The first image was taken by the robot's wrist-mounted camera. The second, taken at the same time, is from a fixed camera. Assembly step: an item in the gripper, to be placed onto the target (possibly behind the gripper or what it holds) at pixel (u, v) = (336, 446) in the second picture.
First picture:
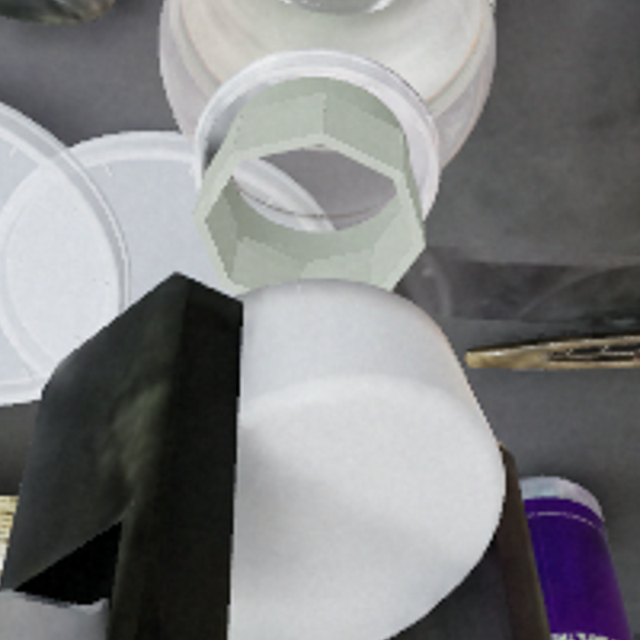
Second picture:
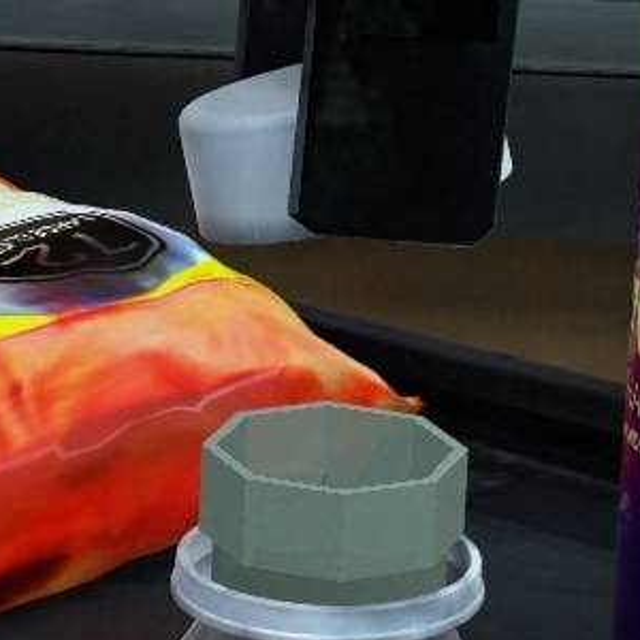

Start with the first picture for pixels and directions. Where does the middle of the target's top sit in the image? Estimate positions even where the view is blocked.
(308, 232)

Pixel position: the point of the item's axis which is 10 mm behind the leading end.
(315, 504)

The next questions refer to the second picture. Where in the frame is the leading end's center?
(356, 202)

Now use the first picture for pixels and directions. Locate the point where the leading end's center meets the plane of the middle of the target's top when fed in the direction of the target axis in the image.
(307, 243)

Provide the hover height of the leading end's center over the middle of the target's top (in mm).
28

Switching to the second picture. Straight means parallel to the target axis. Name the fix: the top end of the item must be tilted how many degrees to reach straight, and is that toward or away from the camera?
7 degrees toward the camera

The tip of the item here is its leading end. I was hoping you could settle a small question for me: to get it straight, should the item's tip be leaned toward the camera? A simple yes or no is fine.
No

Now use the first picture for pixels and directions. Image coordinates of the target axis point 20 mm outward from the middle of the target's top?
(298, 350)

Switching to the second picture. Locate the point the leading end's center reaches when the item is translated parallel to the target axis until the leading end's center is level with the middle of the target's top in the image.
(345, 442)

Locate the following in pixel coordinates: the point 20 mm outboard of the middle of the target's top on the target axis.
(343, 273)

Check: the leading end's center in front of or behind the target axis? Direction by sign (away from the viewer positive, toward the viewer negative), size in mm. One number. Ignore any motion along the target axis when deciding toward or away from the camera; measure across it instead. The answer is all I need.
1

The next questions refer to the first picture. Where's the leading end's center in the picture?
(292, 420)

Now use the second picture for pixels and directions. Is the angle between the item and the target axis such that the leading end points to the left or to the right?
Right

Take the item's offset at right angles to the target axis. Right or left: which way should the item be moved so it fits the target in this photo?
left
